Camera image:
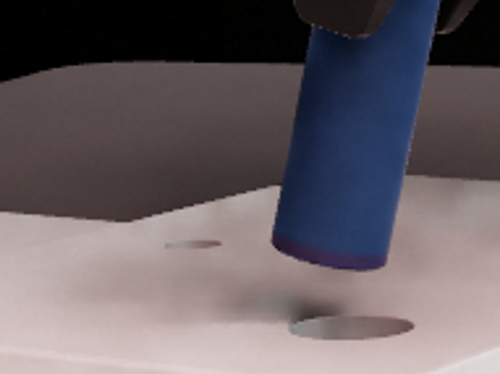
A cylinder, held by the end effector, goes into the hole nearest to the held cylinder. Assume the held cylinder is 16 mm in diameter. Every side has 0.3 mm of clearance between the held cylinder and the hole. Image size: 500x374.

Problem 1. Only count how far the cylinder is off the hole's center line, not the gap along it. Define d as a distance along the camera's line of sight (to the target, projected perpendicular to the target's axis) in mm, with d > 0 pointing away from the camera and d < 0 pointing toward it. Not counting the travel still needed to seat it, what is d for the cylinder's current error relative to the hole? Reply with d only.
4.8
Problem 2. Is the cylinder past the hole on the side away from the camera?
Yes
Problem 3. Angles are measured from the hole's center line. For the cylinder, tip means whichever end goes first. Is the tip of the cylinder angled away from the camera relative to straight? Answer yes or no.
yes
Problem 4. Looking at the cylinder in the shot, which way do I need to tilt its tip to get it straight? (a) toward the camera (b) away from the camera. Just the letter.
a
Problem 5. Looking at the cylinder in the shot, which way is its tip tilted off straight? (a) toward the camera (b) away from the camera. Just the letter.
b
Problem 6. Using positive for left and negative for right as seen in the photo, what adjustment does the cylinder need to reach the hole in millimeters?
-2.8 mm
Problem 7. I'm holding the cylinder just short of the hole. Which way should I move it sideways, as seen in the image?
Right.
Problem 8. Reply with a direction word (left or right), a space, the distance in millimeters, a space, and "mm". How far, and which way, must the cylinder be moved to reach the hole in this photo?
right 2.8 mm
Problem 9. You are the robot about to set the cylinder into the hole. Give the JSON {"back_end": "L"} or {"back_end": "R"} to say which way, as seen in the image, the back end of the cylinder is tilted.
{"back_end": "R"}
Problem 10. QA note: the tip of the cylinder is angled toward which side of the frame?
Left
